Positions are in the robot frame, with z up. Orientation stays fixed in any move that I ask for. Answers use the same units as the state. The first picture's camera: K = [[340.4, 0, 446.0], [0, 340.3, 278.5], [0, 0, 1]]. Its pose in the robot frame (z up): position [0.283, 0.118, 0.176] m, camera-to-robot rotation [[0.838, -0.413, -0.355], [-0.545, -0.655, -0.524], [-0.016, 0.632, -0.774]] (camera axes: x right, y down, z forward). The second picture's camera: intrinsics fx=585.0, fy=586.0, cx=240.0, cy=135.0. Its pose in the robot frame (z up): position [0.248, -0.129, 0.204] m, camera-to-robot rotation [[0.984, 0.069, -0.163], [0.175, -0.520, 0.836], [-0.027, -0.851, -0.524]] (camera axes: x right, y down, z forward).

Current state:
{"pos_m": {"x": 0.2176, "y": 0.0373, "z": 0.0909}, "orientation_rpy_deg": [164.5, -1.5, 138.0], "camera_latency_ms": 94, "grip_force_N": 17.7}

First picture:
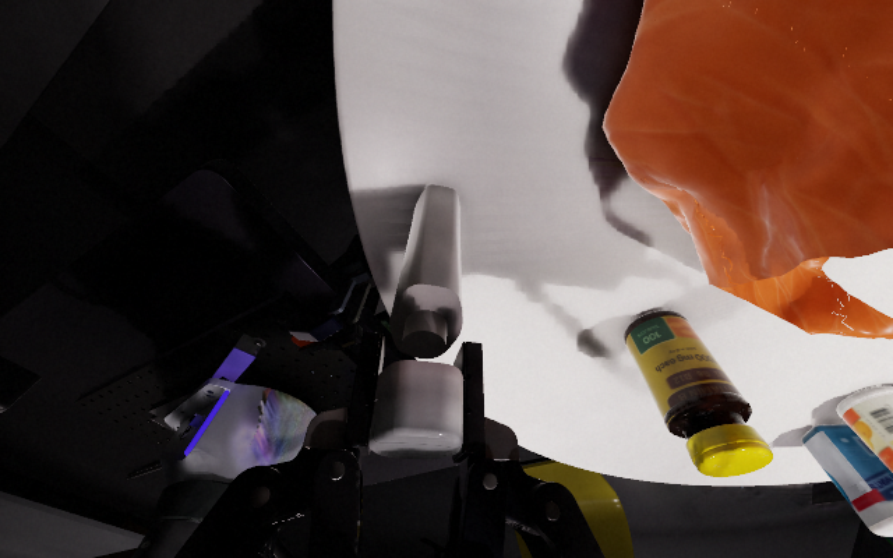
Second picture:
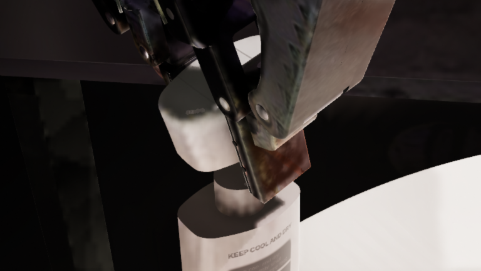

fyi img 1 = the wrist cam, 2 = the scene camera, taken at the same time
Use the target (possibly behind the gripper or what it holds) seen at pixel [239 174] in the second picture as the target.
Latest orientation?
[164.5, -1.5, 138.0]
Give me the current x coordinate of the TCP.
0.2176
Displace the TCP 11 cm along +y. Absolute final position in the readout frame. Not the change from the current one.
{"x": 0.2176, "y": 0.1473, "z": 0.0909}
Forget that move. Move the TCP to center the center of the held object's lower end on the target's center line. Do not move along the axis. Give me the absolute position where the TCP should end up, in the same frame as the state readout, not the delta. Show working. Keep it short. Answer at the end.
Now at {"x": 0.2176, "y": 0.0373, "z": 0.0909}
Move by {"x": -0.0008, "y": -0.0017, "z": 0.0000}
x: 0.2176 - 0.0008 = 0.2168
y: 0.0373 - 0.0017 = 0.0356
z: 0.0909 + 0.0000 = 0.0909
Answer: {"x": 0.2168, "y": 0.0356, "z": 0.0909}
